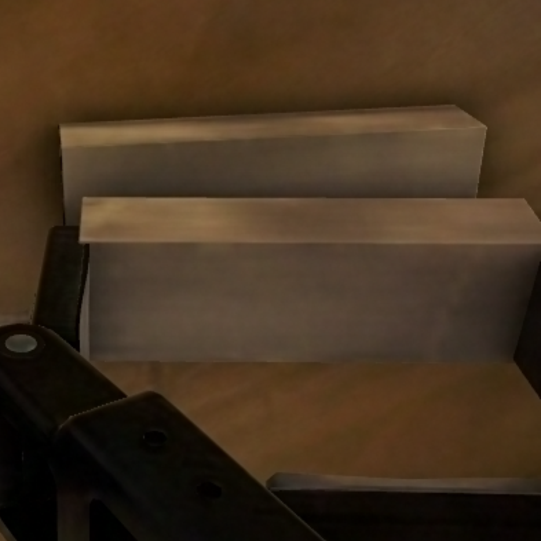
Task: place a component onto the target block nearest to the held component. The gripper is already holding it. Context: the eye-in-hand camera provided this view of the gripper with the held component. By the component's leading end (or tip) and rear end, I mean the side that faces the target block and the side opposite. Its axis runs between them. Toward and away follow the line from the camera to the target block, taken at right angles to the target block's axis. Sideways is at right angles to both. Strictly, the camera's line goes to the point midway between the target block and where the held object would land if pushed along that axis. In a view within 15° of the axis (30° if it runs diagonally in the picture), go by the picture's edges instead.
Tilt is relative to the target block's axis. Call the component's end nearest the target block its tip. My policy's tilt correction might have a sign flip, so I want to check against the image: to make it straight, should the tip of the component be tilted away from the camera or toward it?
The tip should be tilted away from the camera.

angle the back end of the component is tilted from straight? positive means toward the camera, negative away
-4.6°

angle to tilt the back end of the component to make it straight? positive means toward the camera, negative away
+4.6°

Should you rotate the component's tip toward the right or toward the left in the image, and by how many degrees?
Toward the left, 8.6°

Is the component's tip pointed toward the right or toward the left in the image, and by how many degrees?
Toward the right, 8.6°

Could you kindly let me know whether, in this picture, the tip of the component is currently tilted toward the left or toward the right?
The tip is tilted toward the right.

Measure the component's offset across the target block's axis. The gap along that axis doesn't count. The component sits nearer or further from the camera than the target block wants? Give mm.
Further, 8 mm.

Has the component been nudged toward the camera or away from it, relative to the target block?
Away from it
